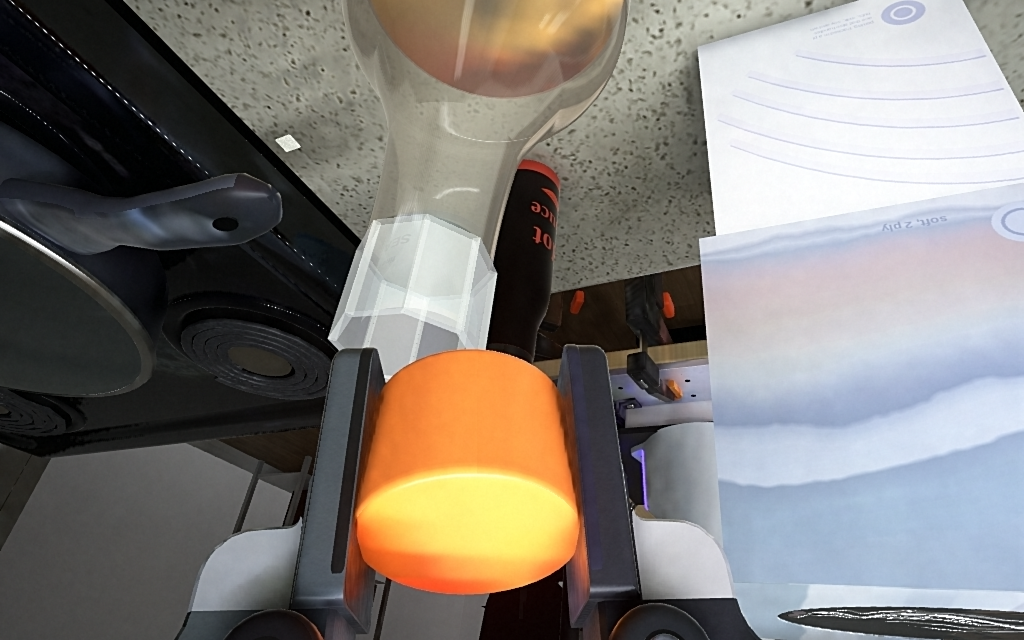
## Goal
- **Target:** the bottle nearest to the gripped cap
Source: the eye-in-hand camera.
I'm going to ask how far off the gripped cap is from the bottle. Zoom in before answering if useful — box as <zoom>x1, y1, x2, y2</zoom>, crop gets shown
<zoom>110, 170, 580, 640</zoom>
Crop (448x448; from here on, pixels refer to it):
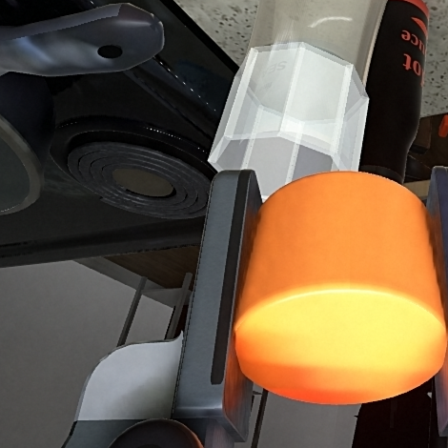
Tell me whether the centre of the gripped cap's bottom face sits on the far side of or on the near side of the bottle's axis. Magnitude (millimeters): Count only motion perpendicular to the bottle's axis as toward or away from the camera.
far side, 2.7 mm
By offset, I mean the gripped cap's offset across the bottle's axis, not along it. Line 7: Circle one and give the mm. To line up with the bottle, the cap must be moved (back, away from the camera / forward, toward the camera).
Forward, toward the camera, 2.7 mm
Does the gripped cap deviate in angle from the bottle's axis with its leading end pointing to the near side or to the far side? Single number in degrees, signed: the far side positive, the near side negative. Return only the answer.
18
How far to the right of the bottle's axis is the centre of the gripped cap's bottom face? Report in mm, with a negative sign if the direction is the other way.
12.4
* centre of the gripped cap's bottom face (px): (344, 232)
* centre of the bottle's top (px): (282, 172)
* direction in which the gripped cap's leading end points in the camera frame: [-0.04, -0.65, 0.76]
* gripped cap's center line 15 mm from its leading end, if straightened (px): (330, 320)
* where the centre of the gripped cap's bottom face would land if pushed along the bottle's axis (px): (350, 192)
